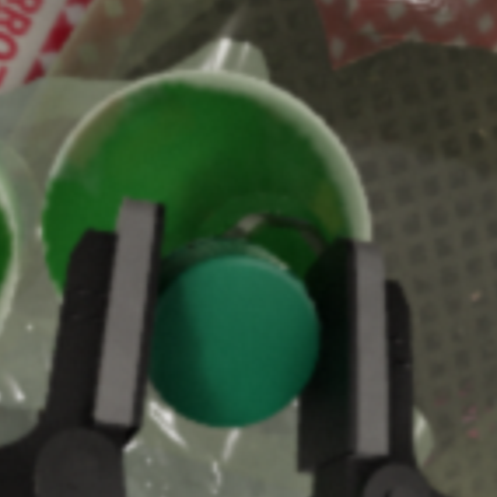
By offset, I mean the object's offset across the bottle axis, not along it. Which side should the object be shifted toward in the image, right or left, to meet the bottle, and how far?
Right, 13.3 mm

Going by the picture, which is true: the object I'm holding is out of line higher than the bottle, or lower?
lower

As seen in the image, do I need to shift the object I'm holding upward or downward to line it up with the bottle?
upward

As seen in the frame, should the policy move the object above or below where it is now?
Above
